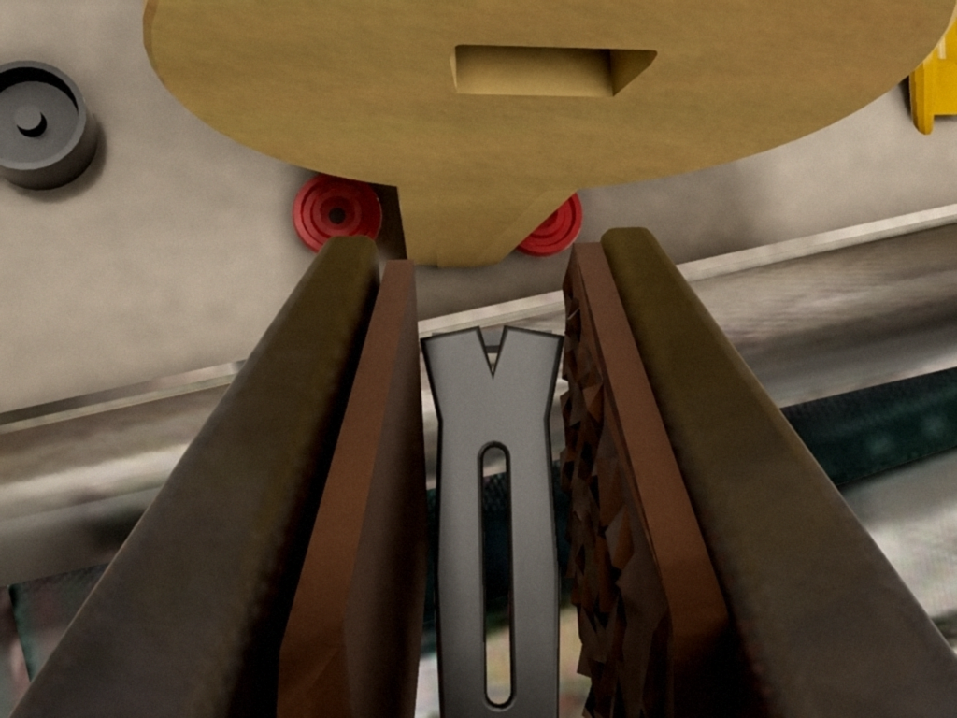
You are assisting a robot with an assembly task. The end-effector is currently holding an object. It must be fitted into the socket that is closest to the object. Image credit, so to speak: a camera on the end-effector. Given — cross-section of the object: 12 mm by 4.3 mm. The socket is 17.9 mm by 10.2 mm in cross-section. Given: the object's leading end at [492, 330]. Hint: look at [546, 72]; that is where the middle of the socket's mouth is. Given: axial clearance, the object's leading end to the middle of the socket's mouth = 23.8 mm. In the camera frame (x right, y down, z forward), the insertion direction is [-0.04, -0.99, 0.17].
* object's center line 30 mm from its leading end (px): [499, 704]
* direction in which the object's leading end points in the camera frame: [-0.02, -0.97, 0.22]
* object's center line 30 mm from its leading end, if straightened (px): [506, 701]
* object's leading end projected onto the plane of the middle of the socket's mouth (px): [481, 63]
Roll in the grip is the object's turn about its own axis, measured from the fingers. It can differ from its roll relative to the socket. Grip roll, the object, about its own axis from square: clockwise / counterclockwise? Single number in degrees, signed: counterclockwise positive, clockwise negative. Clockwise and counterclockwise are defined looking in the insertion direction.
0
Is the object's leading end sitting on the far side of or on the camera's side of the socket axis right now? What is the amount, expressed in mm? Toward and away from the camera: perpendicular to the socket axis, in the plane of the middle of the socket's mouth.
camera's side, 2.7 mm
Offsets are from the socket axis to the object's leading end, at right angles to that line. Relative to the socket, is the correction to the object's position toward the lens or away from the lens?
Away from the lens
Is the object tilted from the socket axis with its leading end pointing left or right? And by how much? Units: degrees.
right, 1 degree
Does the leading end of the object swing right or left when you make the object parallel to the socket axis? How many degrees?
left, 1 degree
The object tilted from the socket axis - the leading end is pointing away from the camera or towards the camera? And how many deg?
away, 3 degrees
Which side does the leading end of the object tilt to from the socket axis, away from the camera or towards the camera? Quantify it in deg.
away, 3 degrees
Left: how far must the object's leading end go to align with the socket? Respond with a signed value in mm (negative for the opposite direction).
-5.7
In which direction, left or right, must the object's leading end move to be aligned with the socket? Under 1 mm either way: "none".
right
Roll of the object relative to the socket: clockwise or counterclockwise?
counterclockwise
